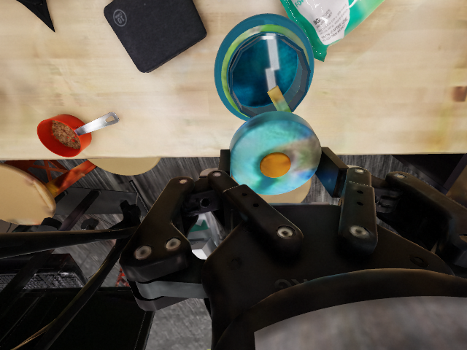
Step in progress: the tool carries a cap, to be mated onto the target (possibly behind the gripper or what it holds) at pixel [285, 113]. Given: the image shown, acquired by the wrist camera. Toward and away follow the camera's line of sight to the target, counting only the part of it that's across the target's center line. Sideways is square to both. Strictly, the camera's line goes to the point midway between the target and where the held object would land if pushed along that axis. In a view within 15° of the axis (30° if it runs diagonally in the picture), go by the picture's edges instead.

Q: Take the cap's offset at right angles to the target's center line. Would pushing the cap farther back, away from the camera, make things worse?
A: Yes
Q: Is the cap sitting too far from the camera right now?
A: Yes
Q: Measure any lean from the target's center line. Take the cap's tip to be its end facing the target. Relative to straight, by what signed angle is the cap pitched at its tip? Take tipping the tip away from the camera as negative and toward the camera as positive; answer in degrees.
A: +5°
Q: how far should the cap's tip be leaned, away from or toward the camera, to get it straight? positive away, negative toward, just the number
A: +5°
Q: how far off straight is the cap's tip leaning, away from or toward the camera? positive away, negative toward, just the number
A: -5°
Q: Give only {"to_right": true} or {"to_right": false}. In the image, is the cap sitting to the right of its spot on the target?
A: {"to_right": false}
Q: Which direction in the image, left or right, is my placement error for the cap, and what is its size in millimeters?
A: Left, 22.4 mm
